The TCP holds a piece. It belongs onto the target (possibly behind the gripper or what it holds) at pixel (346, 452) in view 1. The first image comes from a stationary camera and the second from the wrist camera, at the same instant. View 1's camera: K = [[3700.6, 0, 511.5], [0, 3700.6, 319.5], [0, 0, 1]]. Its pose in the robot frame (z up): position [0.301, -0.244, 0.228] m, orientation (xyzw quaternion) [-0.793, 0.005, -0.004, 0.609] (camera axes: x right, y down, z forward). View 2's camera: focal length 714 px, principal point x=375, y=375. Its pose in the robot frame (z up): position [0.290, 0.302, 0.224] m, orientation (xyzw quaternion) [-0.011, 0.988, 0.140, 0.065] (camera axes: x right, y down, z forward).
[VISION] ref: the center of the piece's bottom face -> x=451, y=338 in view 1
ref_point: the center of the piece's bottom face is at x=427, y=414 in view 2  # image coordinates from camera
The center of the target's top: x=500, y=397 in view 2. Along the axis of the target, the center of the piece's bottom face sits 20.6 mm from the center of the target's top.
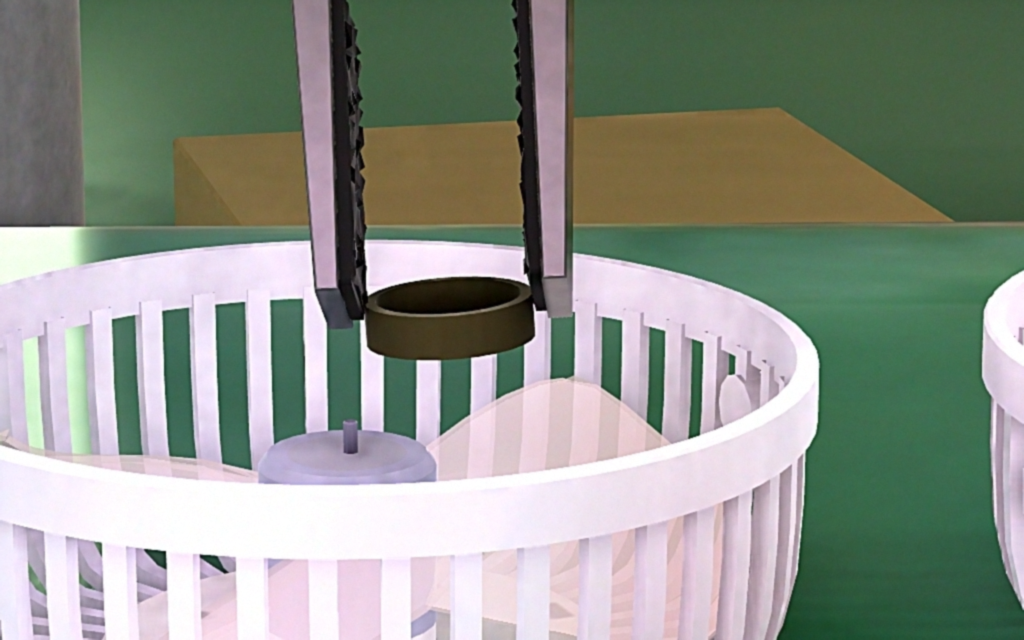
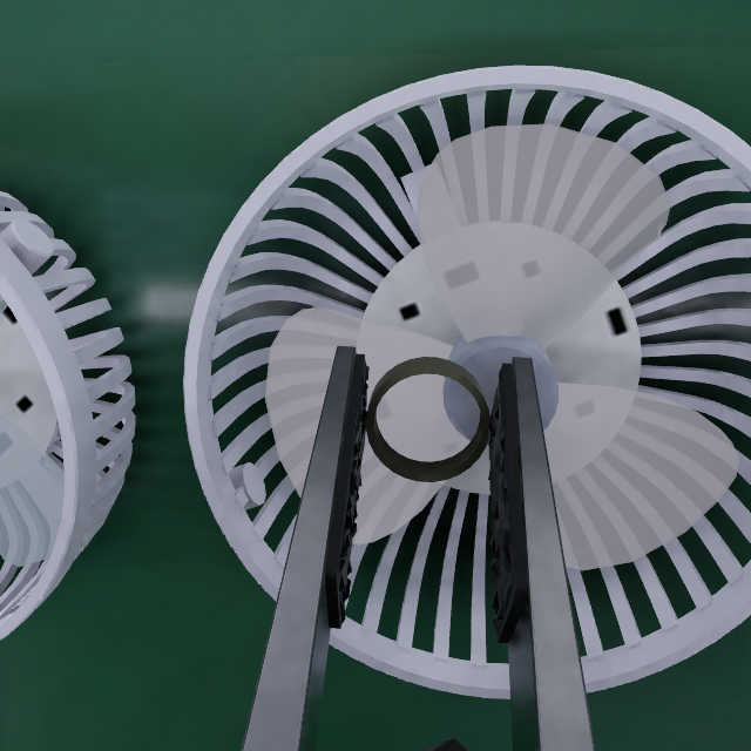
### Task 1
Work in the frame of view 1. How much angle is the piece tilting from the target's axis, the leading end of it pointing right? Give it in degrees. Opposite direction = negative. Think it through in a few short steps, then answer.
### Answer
Leading end at x=451, y=338
10 mm back along its center line: x=447, y=281
If it were straight, that would be at x=451, y=281
The difference has a component of 3.8 px left
At about 5.95 px/mm, that's 3.8 / 5.95 = 0.6 mm
Its back end leans asin(0.6 / 10) = 3° that way, so its leading end points right
Answer: 3
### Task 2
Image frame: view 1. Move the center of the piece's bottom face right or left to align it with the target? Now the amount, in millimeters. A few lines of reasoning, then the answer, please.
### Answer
Leading end at x=451, y=338, target at x=346, y=452
Gap along the axis ≈ 20.6 mm
Pushed straight on, it lands at x=451, y=455
Its miss has a component of 104.8 px right
Scale that way ≈ 5.87 px/mm
Offset = 104.8 / 5.87 = 17.9 mm
Answer: 17.9 mm left
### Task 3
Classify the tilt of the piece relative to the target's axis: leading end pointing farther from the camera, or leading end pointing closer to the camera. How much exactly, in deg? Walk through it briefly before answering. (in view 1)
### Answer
Leading end at x=451, y=338
10 mm back along its center line: x=447, y=281
If it were straight, that would be at x=451, y=281
The difference has a component of 0.4 px farther from the camera
At about 1.48 px/mm, that's 0.4 / 1.48 = 0.3 mm
Its back end leans asin(0.3 / 10) = 2° that way, so its leading end points closer to the camera
Answer: 2 degrees closer
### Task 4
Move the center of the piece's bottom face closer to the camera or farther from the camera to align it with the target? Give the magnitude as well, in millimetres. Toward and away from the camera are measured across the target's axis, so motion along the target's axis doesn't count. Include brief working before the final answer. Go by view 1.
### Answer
View 1: leading end at x=451, y=338, target at x=346, y=452
View 2: leading end at x=427, y=414, target at x=500, y=397
Let g be the gap along the axis, d the offset away from view 1's camera, and s the offset to the right in view 1
s ≈ 17.9 mm
In view 1 it looks 19.0 mm out along the axis: 0.96 g + 0.29 d = 19.0
In view 2 it looks 2.1 mm out along the axis: 0.31 g + 0.94 d - 0.13 s = 2.1
Solving: g = 20.4 mm, d = -2.0 mm
Answer: 2.0 mm farther
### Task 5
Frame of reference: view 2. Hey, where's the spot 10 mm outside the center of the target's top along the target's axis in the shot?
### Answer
x=501, y=410
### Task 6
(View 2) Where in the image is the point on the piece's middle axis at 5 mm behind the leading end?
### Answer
x=427, y=421
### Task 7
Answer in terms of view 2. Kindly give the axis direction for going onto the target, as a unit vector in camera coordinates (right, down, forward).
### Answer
[0.13, -0.28, 0.95]
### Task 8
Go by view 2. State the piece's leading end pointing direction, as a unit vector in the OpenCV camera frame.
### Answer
[0.07, -0.30, 0.95]
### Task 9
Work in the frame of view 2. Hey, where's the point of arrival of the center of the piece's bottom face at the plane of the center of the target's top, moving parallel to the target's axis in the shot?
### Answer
x=432, y=388
